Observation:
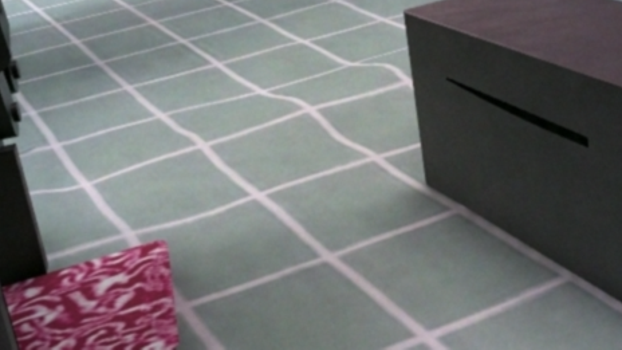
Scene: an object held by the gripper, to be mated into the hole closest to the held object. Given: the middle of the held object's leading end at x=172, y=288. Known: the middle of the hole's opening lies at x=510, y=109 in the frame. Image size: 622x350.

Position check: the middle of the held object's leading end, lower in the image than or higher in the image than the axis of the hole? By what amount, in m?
Lower, 0.015 m
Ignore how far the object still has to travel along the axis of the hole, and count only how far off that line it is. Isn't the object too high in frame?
No
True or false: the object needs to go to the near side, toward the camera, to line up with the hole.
True
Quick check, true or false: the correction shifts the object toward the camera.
True
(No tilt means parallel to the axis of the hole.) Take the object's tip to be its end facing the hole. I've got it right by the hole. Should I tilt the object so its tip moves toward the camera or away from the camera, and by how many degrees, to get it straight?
Tip away from the camera, 15°
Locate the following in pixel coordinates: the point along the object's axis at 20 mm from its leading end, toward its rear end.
x=87, y=314
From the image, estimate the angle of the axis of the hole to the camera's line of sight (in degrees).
60°
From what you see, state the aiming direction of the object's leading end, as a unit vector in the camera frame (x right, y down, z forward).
[0.95, -0.28, 0.13]
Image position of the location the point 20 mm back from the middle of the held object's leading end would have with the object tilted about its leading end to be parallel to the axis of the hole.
x=88, y=317
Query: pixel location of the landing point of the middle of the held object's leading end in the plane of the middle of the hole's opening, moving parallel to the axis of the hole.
x=467, y=186
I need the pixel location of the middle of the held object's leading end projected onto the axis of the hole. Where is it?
x=181, y=214
